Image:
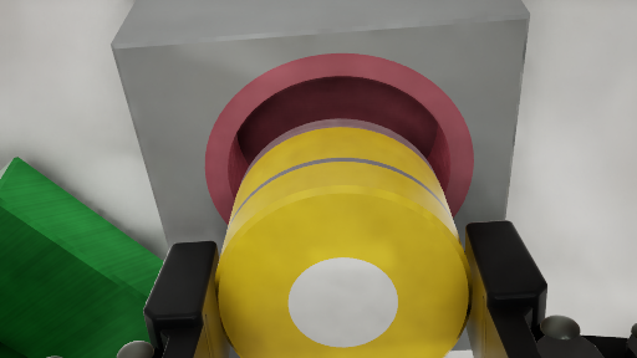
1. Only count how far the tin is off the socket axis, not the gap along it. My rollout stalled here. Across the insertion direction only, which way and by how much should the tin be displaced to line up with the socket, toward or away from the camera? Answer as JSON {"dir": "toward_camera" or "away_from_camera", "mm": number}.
{"dir": "toward_camera", "mm": 3.5}

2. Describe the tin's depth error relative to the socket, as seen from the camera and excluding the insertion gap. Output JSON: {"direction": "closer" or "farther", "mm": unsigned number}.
{"direction": "farther", "mm": 3.5}

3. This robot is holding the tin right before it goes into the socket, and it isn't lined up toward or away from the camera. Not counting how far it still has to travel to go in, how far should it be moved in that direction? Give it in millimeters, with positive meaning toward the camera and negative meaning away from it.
+3.5 mm

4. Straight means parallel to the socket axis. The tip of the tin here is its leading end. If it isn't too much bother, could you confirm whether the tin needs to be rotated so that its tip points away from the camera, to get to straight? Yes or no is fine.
No

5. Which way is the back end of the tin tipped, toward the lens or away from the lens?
Toward the lens

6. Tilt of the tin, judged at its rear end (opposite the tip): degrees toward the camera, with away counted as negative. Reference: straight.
11°
